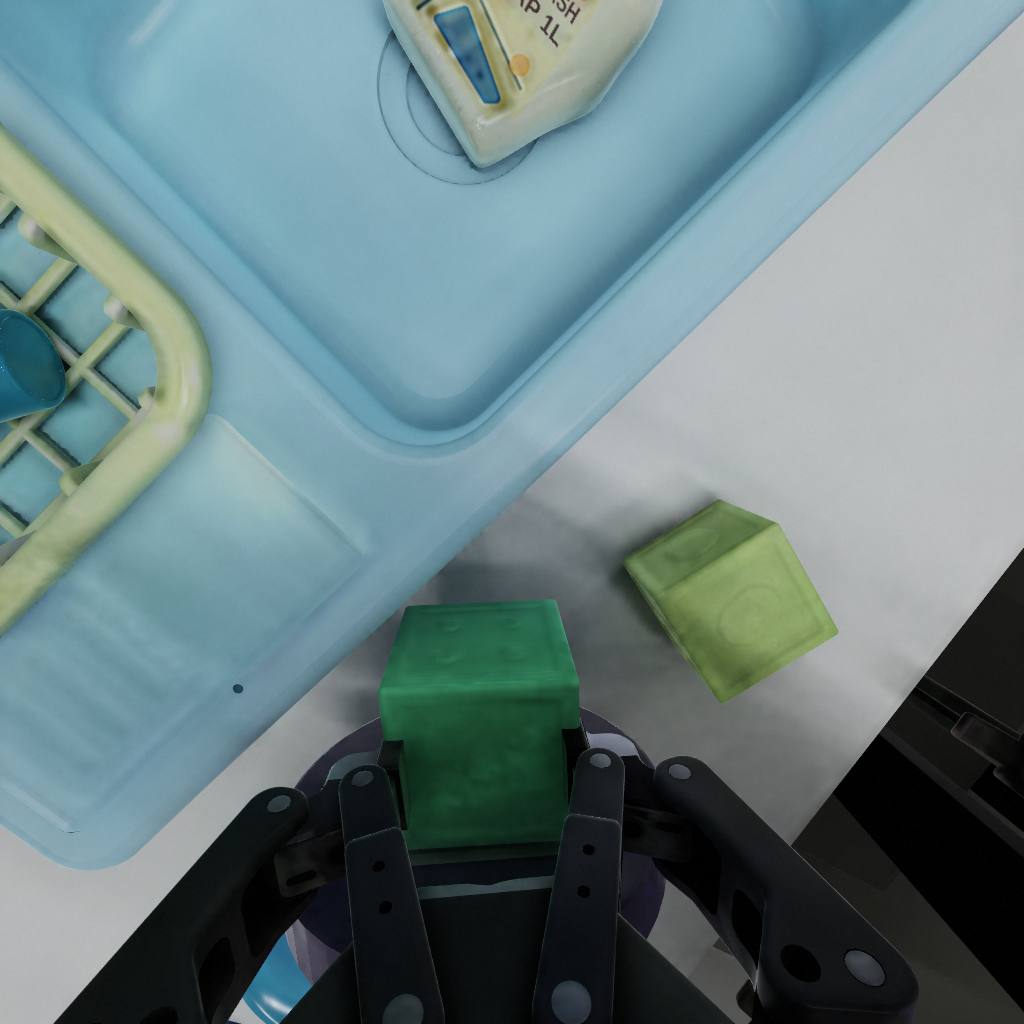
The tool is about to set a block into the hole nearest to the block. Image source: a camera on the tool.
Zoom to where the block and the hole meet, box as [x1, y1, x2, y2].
[250, 544, 730, 1024]
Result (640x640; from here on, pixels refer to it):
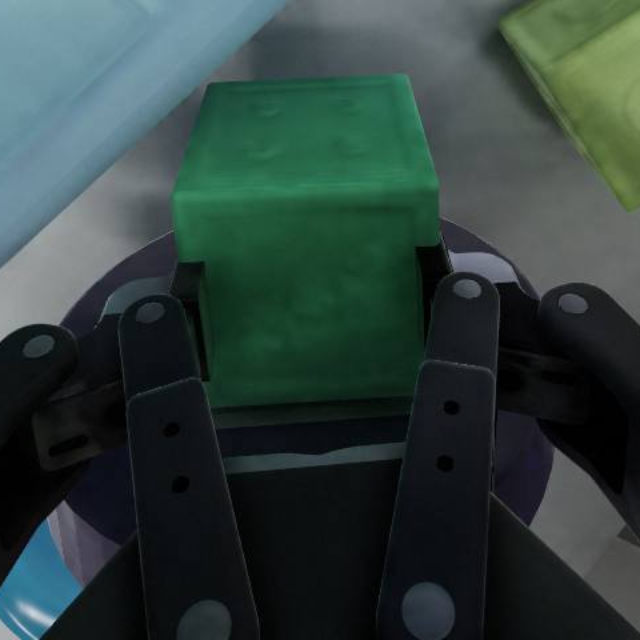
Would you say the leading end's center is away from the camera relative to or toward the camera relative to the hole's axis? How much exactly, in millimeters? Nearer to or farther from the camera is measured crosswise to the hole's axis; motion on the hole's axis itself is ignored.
Toward, 4.2 mm
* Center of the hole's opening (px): (298, 322)
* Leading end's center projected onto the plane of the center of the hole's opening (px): (320, 331)
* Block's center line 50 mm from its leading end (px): (310, 139)
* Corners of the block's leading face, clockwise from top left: (224, 252), (411, 243), (442, 397), (195, 412)
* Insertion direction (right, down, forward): [0.05, 0.98, 0.20]
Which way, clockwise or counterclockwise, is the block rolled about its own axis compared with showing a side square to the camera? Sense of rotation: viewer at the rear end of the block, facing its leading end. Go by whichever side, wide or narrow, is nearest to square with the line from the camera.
Clockwise
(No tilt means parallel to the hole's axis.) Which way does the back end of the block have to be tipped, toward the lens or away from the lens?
Away from the lens
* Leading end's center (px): (319, 315)
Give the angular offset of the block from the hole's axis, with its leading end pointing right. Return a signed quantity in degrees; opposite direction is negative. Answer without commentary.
-1
